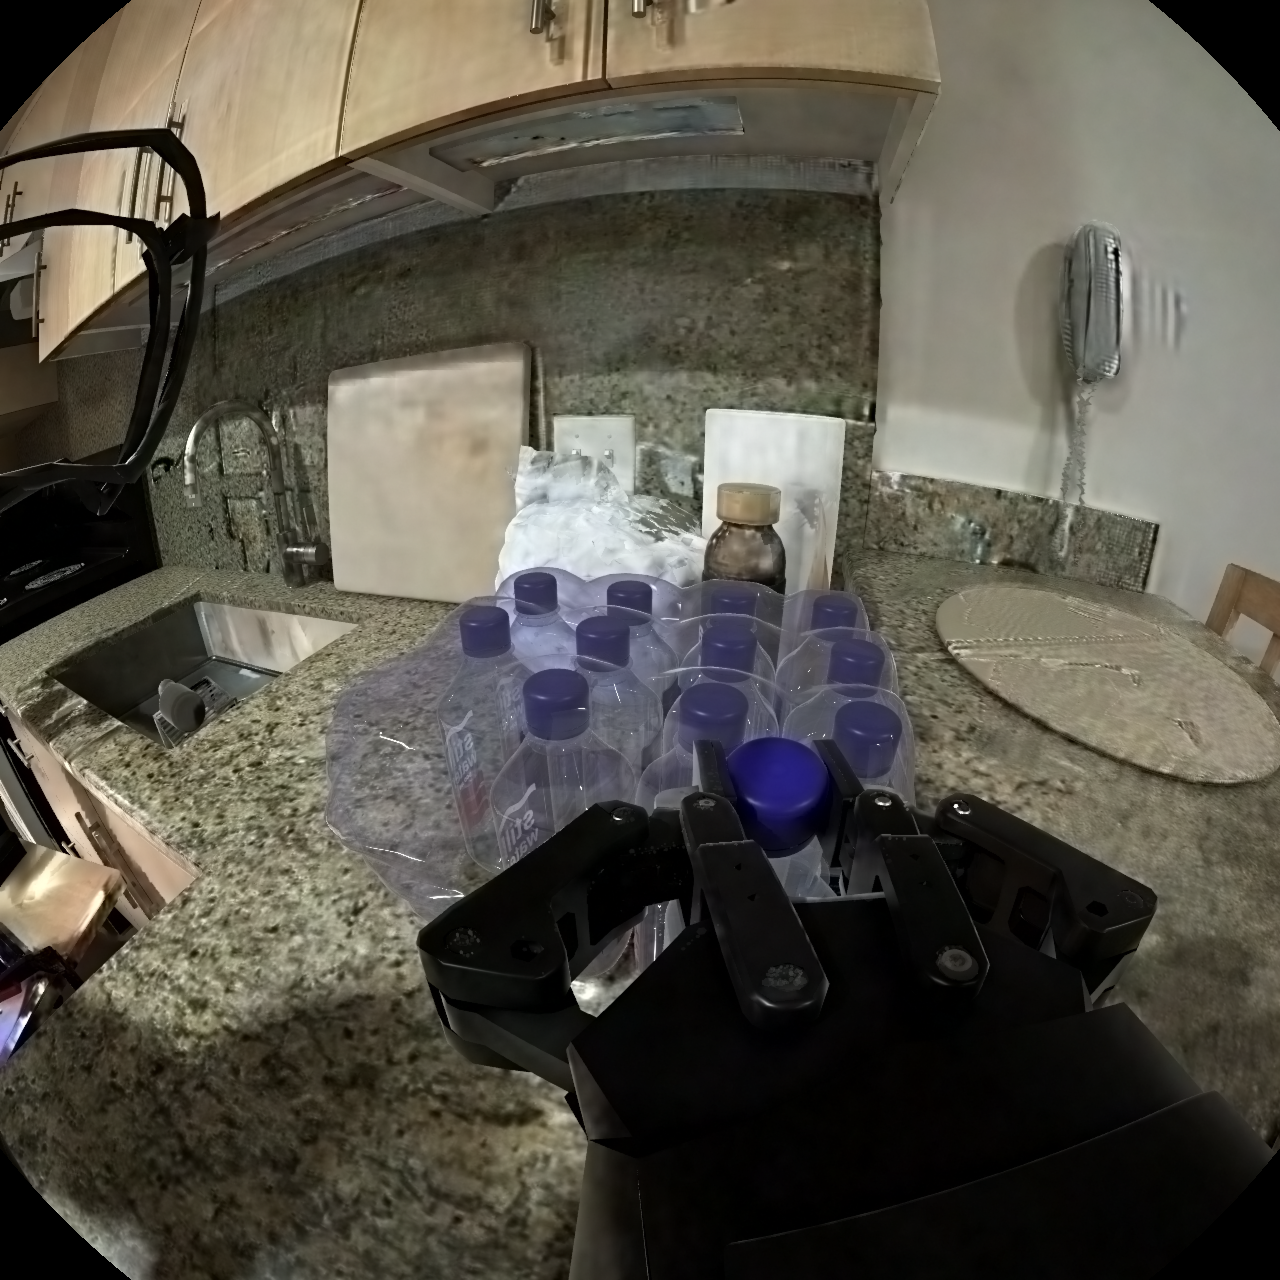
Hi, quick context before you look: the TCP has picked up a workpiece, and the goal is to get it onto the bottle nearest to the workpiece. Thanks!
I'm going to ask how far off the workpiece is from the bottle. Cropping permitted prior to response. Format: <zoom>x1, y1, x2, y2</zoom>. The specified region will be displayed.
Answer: <zoom>670, 710, 870, 910</zoom>
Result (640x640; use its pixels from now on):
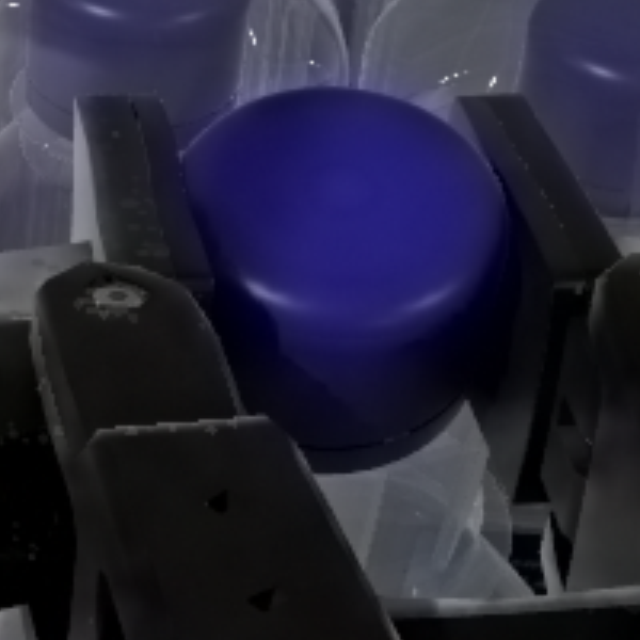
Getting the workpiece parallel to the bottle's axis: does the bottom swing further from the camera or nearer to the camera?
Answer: nearer
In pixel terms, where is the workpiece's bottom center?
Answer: x=315, y=344
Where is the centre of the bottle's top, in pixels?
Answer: x=381, y=380
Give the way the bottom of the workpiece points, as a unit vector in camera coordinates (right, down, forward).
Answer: [0.05, 0.84, 0.55]
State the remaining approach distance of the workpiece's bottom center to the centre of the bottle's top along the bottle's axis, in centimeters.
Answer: 0.46 cm
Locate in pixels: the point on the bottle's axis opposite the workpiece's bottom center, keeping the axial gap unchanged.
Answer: x=389, y=343
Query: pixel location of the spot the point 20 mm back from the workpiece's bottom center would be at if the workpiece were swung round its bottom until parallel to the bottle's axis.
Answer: x=348, y=167
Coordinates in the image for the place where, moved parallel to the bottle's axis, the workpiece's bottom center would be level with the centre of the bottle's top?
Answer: x=308, y=381
